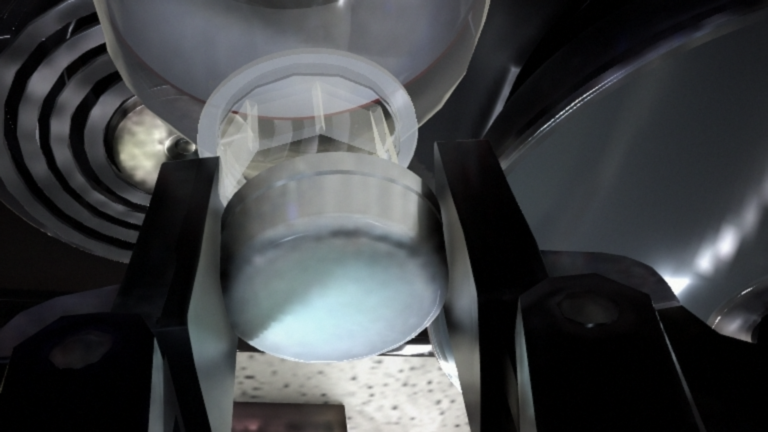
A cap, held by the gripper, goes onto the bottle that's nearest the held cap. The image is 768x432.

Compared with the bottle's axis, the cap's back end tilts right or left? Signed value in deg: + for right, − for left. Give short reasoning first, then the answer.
Leading end at (331, 230)
10 mm back along its center line: (336, 293)
If it were straight, that would be at (338, 292)
The difference has a component of 2.2 px left
At about 8.4 px/mm, that's 2.2 / 8.4 = 0.3 mm
Its back end leans asin(0.3 / 10) = 2° that way, so its leading end points right
Final answer: -2
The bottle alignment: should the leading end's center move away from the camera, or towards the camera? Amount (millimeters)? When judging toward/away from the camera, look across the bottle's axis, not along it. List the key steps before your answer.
Leading end at (331, 230), bottle at (311, 195)
Gap along the axis ≈ 1.5 mm
Pushed straight on, it lands at (330, 222)
Its miss has a component of 28.4 px away from the camera
Scale that way ≈ 5.45 px/mm
Offset = 28.4 / 5.45 = 5.2 mm
Final answer: 5.2 mm towards
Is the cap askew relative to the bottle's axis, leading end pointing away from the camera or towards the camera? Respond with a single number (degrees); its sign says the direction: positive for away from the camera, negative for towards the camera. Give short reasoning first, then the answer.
Leading end at (331, 230)
10 mm back along its center line: (336, 293)
If it were straight, that would be at (338, 292)
The difference has a component of 0.4 px away from the camera
At about 5.15 px/mm, that's 0.4 / 5.15 = 0.1 mm
Its back end leans asin(0.1 / 10) = 1° that way, so its leading end points towards the camera
Final answer: -1
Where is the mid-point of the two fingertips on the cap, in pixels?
(332, 216)
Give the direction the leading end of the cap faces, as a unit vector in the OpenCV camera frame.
[-0.10, -0.74, 0.67]
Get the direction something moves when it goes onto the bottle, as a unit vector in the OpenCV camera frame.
[-0.13, -0.73, 0.67]
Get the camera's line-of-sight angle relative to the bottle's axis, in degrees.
46
